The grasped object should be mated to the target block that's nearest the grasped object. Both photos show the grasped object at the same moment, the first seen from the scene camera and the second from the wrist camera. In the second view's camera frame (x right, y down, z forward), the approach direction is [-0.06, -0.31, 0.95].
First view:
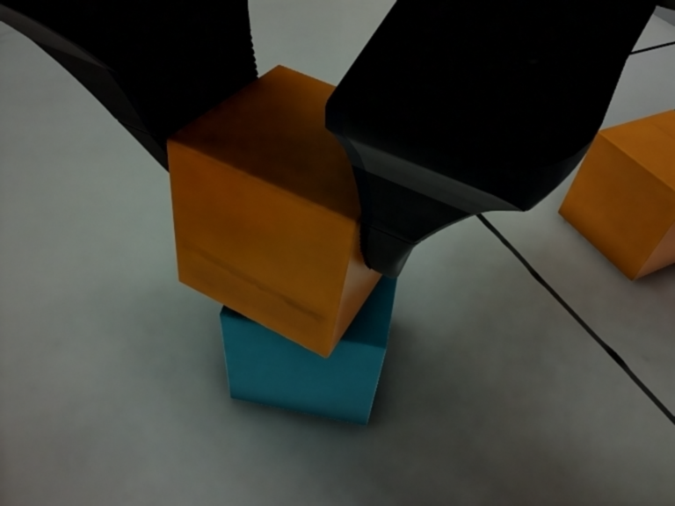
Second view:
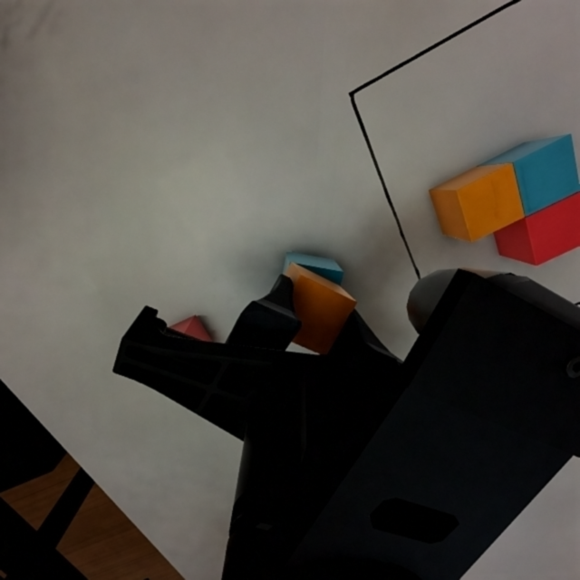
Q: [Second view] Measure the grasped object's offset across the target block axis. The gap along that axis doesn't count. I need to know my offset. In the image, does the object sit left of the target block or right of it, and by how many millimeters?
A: Left of it, 6.9 mm

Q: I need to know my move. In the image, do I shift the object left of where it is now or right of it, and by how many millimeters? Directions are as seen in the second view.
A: Right of it, 6.9 mm

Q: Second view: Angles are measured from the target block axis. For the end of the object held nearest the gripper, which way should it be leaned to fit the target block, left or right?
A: left

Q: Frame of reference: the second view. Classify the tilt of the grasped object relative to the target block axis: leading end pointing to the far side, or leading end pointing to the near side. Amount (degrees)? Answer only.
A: far side, 1°

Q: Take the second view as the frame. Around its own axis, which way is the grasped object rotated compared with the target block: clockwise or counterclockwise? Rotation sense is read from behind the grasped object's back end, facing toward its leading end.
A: clockwise

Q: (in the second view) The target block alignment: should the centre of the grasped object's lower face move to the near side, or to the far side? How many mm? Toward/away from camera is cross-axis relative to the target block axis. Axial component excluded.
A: near side, 0.1 mm
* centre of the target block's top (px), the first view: (319, 269)
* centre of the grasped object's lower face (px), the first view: (293, 267)
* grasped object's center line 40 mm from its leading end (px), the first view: (311, 129)
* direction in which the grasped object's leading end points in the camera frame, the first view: [-0.14, 0.71, 0.69]
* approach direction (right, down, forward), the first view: [-0.08, 0.68, 0.73]
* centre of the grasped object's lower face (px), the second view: (302, 297)
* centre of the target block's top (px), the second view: (311, 293)
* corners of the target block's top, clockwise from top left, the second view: (289, 261), (344, 271), (331, 322), (279, 314)
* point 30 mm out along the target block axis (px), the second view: (317, 308)
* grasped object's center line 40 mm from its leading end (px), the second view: (313, 317)
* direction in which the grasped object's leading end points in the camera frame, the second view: [-0.12, -0.27, 0.96]
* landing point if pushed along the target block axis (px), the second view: (302, 296)
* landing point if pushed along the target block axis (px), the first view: (293, 275)

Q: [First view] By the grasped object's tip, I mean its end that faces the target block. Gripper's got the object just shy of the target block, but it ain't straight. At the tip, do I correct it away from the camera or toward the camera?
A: Away

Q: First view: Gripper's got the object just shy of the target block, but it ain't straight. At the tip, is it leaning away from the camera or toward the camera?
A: Toward
